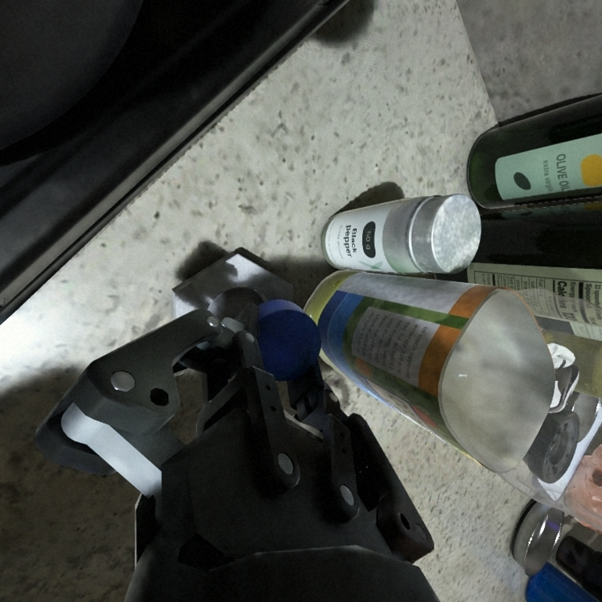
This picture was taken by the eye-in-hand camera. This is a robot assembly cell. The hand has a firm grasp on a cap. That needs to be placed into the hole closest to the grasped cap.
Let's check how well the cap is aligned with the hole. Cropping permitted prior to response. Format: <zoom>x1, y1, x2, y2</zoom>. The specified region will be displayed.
<zoom>150, 230, 360, 440</zoom>
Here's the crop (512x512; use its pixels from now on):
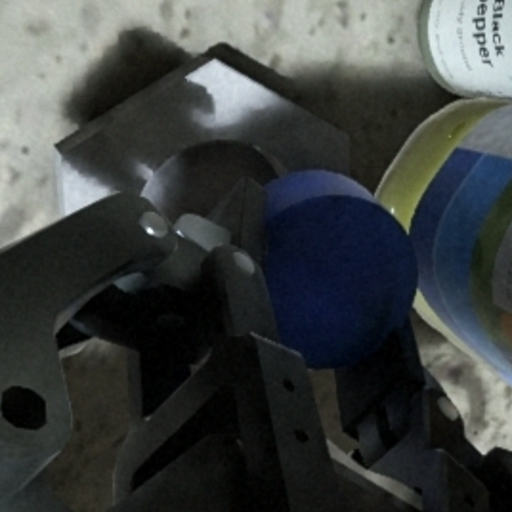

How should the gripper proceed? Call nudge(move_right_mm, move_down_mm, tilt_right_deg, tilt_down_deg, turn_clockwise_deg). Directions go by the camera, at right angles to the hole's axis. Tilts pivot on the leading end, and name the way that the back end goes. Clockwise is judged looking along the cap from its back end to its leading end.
nudge(-17.2, -3.7, 13, -3, 0)
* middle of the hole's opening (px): [222, 226]
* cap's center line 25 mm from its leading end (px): [330, 285]
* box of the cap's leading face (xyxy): [227, 169, 387, 324]
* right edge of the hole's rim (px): [302, 216]
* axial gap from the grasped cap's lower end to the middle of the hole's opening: 18.5 mm
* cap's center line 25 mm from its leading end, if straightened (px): [353, 276]
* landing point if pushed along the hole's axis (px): [282, 231]
